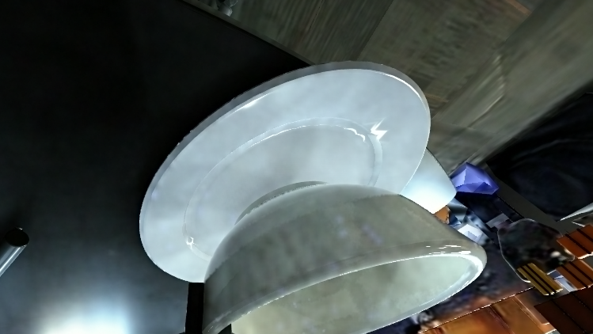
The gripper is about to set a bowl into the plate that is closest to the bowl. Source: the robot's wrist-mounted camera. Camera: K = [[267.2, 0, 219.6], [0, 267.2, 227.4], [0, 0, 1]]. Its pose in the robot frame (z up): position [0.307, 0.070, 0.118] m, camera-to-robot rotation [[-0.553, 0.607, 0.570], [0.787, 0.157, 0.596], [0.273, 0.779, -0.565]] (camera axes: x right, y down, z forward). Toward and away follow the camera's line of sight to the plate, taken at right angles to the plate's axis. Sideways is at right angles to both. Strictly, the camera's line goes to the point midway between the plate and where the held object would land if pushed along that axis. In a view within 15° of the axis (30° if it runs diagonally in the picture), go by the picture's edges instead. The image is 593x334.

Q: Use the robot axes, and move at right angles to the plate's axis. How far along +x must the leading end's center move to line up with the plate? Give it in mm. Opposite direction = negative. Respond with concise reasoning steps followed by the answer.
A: Move right ≈ 0.1 mm, along [-0.88, 0.47, 0.00]
Move to the far side ≈ 9.6 mm, along [0.47, 0.88, 0.00]
x: 0.1 × -0.88 + 9.6 × 0.47 = 4.4 mm
=> 4.4

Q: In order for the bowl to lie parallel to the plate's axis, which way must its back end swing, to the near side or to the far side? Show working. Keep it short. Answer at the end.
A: If it were straight, the bowl would be seen about 60° from end-on
It's seen about 58° from end-on
Its back end leans 60 - 58 = 2° to the near side, so its leading end points to the far side
=> far side

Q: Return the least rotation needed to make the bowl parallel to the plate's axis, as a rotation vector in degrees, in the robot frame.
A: [-4, -2, 0]

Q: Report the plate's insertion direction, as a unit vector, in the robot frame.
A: [0.00, 0.00, -1.00]

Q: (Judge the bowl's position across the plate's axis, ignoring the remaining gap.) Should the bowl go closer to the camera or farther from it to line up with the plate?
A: Farther

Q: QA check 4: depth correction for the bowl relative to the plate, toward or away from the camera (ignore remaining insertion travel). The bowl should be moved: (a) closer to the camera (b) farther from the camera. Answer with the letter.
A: b

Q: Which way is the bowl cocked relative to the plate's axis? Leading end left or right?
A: right

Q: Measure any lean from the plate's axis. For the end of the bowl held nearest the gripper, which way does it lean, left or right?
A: left
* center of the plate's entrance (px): (285, 217)
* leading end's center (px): (287, 222)
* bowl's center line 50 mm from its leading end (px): (320, 297)
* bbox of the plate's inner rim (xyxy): [150, 79, 421, 282]
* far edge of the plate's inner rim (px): (308, 260)
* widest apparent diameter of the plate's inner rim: 297 px
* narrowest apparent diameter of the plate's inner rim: 161 px
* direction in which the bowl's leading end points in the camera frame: [-0.19, -0.79, 0.58]
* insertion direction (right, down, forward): [-0.27, -0.78, 0.57]
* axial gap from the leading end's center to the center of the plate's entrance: 10.1 mm
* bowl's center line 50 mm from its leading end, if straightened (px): (327, 296)
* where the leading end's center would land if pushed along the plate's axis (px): (281, 211)
